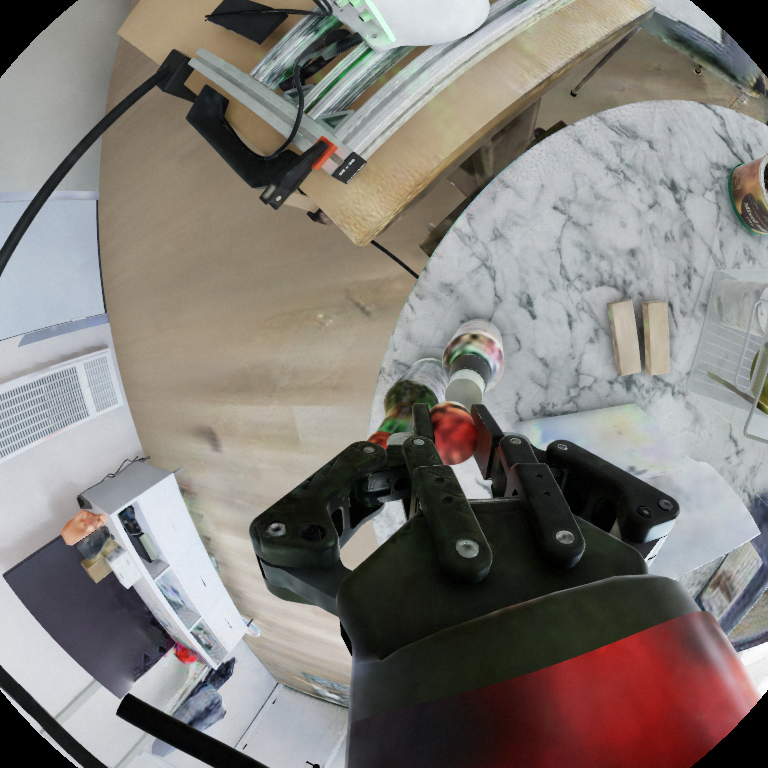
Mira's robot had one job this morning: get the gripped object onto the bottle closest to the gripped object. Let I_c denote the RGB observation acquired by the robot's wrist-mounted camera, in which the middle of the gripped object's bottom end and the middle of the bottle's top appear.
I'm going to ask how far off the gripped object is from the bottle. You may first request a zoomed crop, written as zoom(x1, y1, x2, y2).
zoom(390, 360, 500, 470)
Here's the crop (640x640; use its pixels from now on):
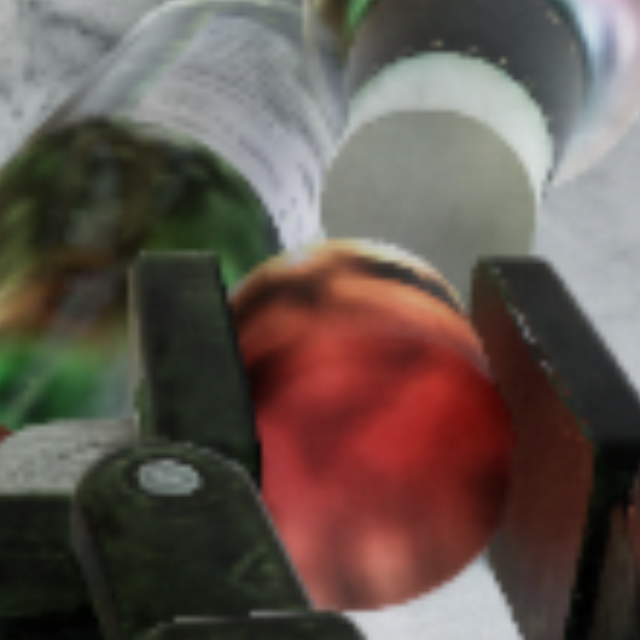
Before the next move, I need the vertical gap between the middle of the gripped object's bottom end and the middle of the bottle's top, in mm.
21.9
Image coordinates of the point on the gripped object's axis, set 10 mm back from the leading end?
(353, 422)
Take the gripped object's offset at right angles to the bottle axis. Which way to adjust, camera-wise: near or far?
Near.
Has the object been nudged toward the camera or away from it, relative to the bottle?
Away from it
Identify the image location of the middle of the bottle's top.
(428, 213)
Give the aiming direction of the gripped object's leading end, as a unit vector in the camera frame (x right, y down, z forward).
[0.02, -0.31, 0.95]
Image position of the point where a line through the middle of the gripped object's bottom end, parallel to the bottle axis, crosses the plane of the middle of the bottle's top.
(367, 280)
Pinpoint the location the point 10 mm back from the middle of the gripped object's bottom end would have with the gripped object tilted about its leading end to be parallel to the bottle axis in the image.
(317, 420)
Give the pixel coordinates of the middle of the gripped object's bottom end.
(335, 371)
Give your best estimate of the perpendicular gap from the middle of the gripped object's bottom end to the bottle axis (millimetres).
9.2
